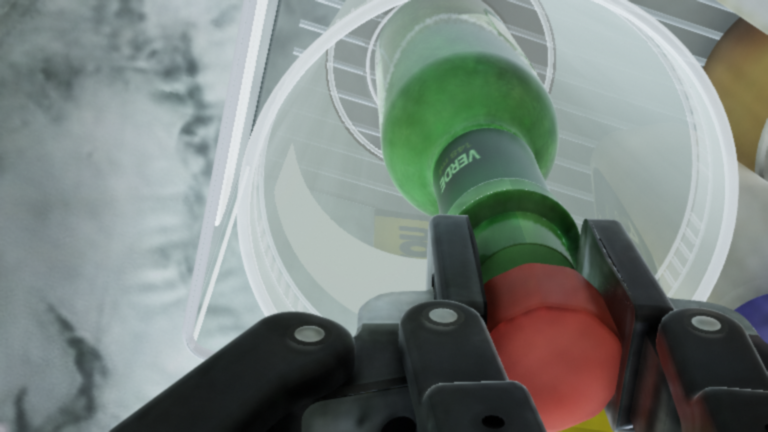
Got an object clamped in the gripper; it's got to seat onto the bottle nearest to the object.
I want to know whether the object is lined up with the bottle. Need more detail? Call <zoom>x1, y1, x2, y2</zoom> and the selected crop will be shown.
<zoom>420, 190, 650, 420</zoom>
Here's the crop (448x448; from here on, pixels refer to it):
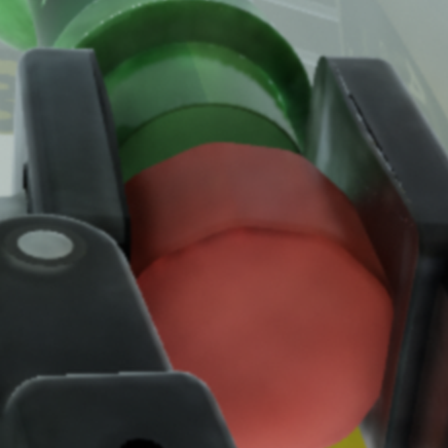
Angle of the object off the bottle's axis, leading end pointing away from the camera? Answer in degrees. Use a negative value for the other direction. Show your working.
Leading end at [223, 262]
10 mm back along its center line: [243, 324]
If it were straight, that would be at [245, 326]
The difference has a component of 2.7 px nearer to the camera
At about 10.28 px/mm, that's 2.7 / 10.28 = 0.3 mm
Its rear end leans asin(0.3 / 10) = 2° that way, so its leading end points further from the camera
So: 2
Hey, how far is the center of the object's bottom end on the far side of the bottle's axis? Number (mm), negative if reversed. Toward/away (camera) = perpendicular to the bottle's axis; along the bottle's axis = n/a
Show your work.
Leading end at [223, 262], bottle at [203, 200]
Gap along the axis ≈ 14.2 mm
Pushed straight on, it lands at [197, 182]
Its miss has a component of 19.1 px nearer to the camera
Scale that way ≈ 9.22 px/mm
Offset = 19.1 / 9.22 = 2.1 mm
So: -2.1
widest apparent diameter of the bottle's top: 217 px
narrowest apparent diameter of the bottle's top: 185 px
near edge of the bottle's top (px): [172, 108]
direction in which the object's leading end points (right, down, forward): [-0.01, -0.40, 0.92]
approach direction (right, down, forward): [-0.02, -0.42, 0.91]
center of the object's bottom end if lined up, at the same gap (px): [230, 281]
